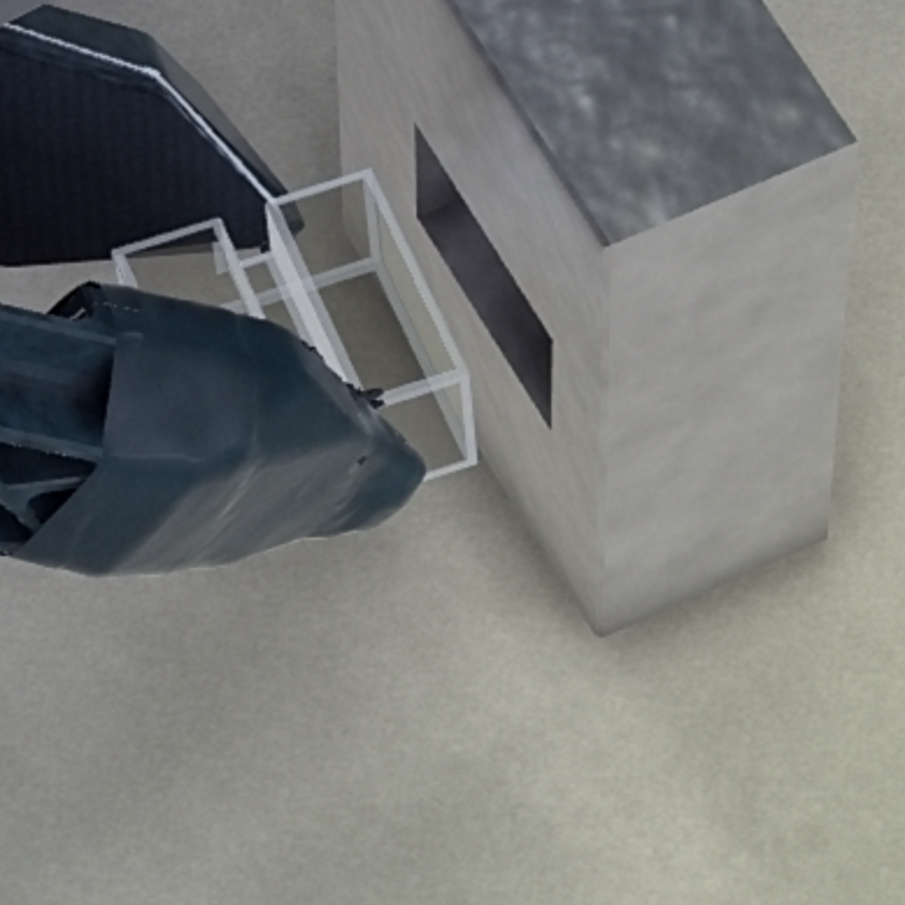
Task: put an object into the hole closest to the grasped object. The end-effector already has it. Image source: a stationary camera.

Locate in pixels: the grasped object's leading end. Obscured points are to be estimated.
(424, 315)
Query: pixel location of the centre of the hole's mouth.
(483, 277)
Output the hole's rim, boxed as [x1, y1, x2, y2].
[414, 121, 552, 432]
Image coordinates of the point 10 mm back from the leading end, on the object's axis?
(331, 345)
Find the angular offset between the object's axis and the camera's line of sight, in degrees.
80
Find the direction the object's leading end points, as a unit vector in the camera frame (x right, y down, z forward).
[0.92, -0.31, 0.23]
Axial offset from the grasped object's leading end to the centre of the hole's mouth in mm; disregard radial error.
6 mm
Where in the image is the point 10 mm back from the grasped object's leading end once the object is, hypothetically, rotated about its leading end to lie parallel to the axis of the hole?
(335, 352)
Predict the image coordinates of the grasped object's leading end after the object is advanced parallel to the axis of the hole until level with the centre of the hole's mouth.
(479, 292)
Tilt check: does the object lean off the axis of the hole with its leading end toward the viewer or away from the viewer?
toward
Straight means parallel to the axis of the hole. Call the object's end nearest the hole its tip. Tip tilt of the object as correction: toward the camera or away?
As correction, the tip should be tilted 5° away from the camera.
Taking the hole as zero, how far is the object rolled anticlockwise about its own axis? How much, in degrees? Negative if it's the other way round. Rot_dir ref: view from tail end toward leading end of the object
4
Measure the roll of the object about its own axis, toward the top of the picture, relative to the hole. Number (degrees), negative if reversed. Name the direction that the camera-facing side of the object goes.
4
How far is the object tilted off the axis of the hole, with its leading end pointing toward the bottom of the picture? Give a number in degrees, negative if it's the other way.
5
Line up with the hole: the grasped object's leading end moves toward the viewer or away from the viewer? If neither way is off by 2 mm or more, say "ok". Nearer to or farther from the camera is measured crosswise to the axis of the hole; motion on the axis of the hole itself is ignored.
toward
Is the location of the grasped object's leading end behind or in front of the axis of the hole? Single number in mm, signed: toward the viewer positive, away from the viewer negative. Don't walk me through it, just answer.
-4
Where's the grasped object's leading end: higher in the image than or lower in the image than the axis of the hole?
lower
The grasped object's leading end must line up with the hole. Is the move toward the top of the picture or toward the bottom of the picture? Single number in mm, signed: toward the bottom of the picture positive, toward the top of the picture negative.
-1
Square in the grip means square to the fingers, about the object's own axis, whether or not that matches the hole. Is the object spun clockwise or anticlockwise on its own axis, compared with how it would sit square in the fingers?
anticlockwise
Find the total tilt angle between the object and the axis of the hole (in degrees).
7
